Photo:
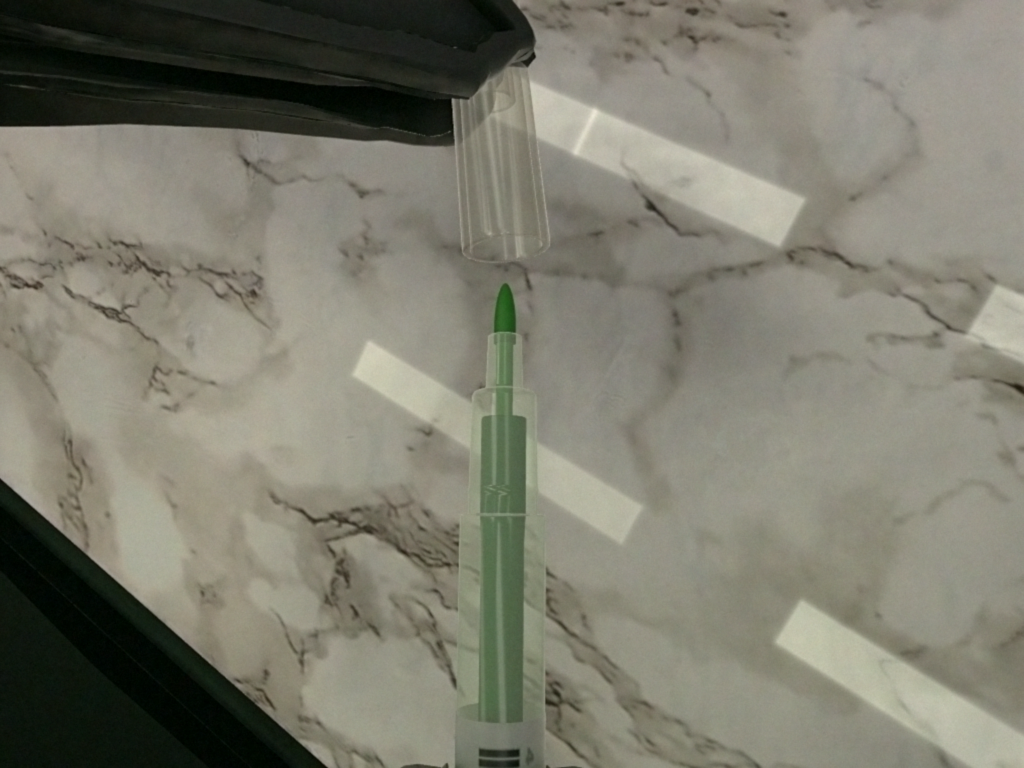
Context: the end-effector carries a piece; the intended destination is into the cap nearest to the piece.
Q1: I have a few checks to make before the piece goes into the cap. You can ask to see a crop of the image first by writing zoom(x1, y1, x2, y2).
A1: zoom(330, 160, 640, 470)
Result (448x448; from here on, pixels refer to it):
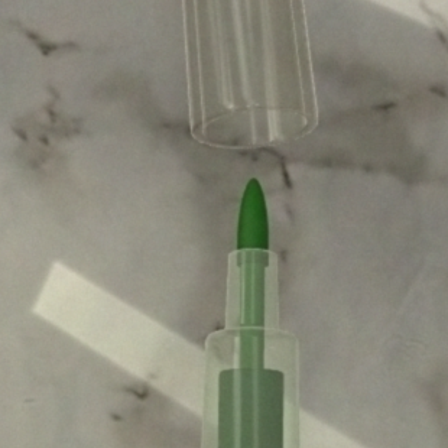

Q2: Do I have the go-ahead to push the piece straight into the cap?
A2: No. Swing the piece's tail end 6.2° to the right, pivoting on its leading end. Then push it straight in.
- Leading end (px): (253, 177)
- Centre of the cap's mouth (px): (254, 128)
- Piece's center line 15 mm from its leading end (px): (251, 360)
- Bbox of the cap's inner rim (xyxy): [203, 110, 306, 144]
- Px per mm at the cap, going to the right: 12.2
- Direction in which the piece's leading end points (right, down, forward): [0.01, -0.99, 0.15]

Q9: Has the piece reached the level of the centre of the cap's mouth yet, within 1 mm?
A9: No
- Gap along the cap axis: 4 mm
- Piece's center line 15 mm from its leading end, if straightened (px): (271, 359)
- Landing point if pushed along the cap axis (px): (248, 128)
